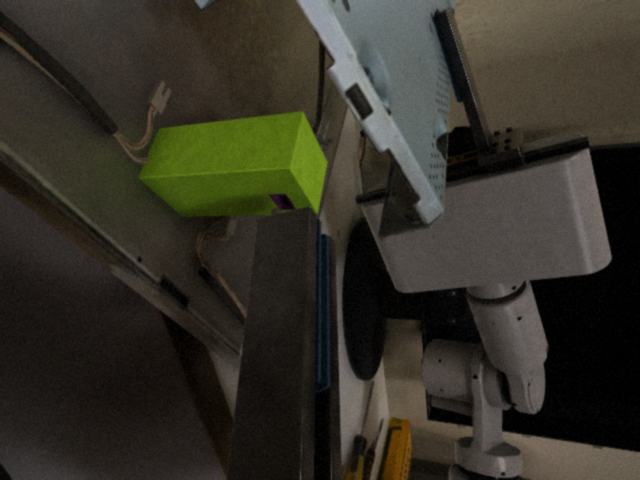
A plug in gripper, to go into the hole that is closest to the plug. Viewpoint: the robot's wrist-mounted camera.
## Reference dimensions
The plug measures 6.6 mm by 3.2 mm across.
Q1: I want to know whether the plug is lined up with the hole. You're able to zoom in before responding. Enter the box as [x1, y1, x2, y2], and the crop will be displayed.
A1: [220, 160, 320, 260]
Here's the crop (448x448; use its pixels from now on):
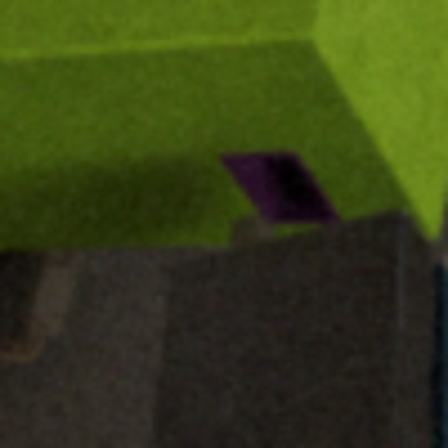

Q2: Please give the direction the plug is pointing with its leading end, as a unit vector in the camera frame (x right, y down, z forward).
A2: [0.08, -0.84, 0.54]

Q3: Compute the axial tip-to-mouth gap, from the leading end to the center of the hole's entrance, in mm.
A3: 6.6 mm

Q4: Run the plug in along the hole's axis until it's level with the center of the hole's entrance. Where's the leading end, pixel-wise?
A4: x=284, y=169

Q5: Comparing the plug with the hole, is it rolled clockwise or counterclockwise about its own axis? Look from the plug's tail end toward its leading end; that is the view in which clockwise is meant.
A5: Counterclockwise

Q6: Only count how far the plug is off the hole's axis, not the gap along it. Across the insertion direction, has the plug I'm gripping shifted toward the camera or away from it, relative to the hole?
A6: It has shifted toward the camera.

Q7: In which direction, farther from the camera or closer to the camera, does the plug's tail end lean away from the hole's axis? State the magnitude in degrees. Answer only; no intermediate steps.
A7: Closer, 7 degrees
